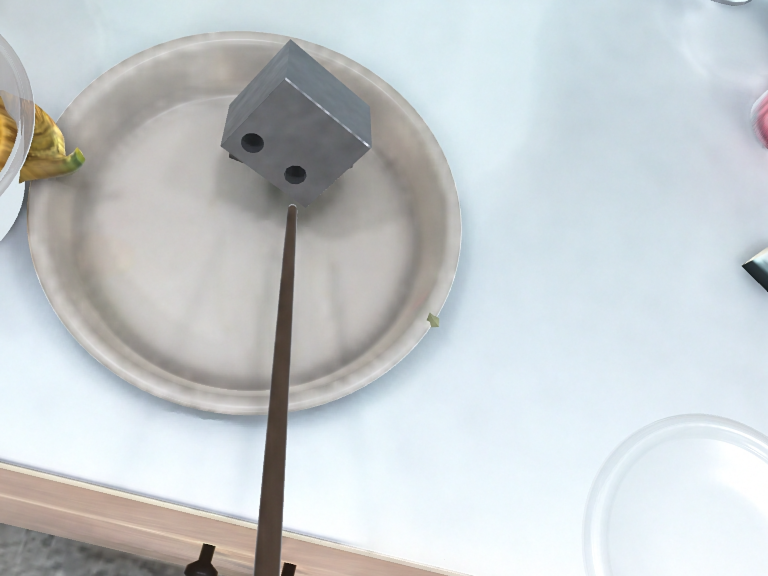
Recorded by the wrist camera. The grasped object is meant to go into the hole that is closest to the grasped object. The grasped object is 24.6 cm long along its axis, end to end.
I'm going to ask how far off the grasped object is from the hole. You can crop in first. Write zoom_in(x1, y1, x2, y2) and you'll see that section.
zoom_in(220, 150, 340, 270)
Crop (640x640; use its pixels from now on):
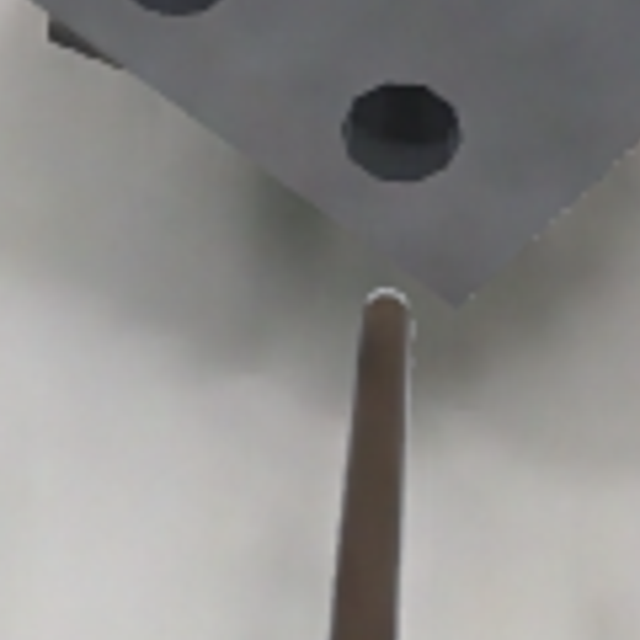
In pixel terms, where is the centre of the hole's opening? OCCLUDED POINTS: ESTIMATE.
x=401, y=133
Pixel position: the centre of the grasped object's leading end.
x=387, y=304
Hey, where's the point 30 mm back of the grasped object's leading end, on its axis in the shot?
x=368, y=568
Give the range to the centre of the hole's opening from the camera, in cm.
34.6 cm
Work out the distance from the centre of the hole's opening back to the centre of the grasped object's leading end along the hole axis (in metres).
0.021 m
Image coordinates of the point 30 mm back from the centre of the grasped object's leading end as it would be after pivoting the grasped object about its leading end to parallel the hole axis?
x=366, y=551
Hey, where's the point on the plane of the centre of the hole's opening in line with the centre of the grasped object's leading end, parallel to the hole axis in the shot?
x=399, y=152
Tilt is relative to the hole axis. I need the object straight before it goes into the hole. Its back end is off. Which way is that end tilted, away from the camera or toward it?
Away from the camera.
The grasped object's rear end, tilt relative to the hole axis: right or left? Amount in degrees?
right, 1°
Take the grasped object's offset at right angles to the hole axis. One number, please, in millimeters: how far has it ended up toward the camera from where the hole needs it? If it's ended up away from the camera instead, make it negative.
-2 mm
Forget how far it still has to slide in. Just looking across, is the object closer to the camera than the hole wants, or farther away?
farther away
